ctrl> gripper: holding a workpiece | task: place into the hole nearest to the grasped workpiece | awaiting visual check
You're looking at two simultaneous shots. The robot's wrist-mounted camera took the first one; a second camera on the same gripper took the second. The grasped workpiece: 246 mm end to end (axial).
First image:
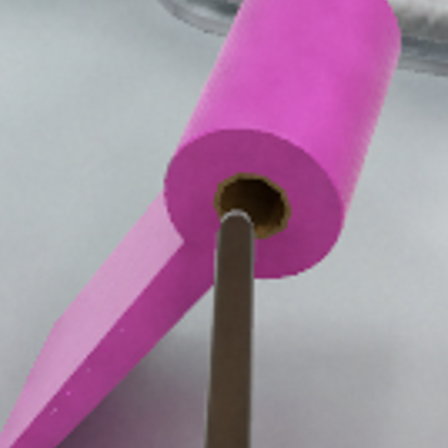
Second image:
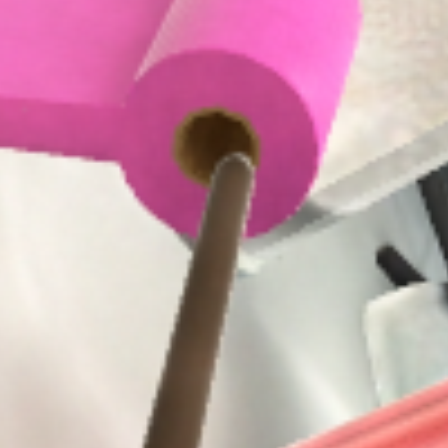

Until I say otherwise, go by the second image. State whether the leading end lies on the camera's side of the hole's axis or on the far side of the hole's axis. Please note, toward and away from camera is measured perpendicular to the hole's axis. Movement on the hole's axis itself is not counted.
camera's side
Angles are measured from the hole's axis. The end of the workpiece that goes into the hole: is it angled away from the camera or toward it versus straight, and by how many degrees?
Toward the camera, 12°
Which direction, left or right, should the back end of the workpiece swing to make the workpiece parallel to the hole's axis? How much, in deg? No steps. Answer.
left, 5°
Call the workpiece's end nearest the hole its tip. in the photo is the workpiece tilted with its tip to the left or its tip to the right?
left
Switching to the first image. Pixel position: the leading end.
(236, 221)
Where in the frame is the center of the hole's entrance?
(252, 206)
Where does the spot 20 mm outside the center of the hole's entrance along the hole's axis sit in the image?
(210, 313)
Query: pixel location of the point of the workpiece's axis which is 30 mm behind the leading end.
(228, 424)
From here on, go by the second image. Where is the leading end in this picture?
(236, 166)
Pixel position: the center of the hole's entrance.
(216, 148)
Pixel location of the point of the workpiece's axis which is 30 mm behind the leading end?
(190, 368)
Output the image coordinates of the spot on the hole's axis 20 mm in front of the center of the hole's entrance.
(182, 232)
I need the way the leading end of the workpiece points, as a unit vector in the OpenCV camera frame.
[0.17, -0.75, 0.64]
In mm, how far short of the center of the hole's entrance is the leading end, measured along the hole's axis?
8.2 mm
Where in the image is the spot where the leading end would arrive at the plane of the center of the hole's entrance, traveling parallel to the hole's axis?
(248, 133)
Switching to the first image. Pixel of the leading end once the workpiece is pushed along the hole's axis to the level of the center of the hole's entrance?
(253, 179)
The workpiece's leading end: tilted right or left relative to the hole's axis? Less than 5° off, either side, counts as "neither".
left
